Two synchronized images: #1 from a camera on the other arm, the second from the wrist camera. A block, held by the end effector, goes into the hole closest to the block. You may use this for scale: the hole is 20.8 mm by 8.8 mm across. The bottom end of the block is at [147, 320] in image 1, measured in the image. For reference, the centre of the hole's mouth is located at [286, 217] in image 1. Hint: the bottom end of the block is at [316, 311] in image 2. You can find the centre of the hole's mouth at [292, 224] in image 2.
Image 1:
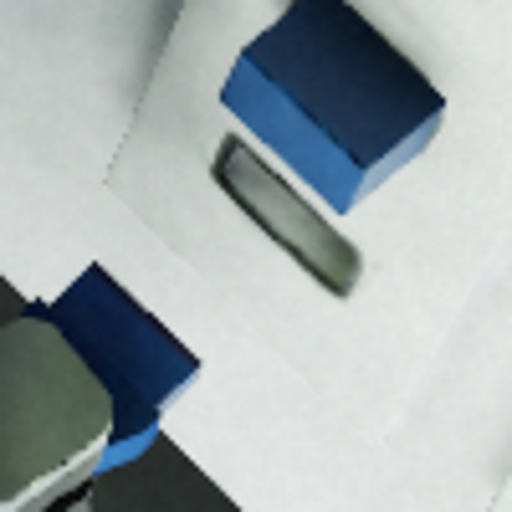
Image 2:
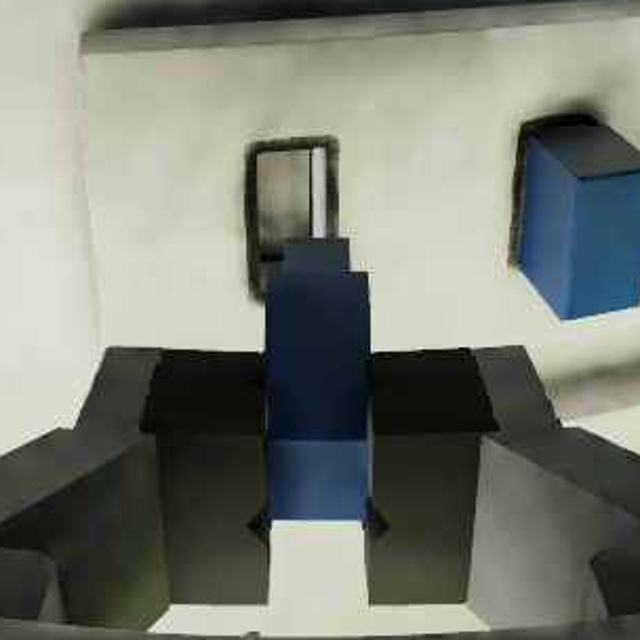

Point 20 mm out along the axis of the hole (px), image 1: [177, 308]
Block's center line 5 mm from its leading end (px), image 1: [118, 347]
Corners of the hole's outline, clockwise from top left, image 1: [235, 141], [356, 257], [337, 292], [218, 177]
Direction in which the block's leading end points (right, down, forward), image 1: [0.70, -0.68, 0.21]
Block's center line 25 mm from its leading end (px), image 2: [316, 471]
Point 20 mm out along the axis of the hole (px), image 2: [326, 307]
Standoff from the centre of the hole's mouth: 23 mm
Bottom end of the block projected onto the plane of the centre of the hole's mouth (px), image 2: [278, 214]
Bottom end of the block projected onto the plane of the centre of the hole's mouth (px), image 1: [273, 214]
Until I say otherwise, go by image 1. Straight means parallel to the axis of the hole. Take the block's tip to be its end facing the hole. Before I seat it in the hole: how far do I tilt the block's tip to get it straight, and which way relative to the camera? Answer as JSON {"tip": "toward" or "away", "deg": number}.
{"tip": "away", "deg": 11}
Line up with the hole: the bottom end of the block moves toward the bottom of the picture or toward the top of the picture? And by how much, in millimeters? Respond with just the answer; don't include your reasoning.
Down, 1 mm
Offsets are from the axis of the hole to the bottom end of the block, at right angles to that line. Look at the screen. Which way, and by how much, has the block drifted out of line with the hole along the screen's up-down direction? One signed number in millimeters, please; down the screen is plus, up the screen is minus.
-1 mm
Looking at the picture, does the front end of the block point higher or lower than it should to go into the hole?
higher
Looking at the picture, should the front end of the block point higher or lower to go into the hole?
lower
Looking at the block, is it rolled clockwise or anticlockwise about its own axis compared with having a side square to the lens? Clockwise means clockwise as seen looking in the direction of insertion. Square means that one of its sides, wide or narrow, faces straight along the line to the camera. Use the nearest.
Anticlockwise
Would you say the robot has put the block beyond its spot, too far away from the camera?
Yes
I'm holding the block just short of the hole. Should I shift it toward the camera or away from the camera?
I should shift it toward the camera.
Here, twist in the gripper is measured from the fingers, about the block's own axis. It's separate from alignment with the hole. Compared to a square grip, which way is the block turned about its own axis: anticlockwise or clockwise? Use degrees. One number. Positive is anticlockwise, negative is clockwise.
0
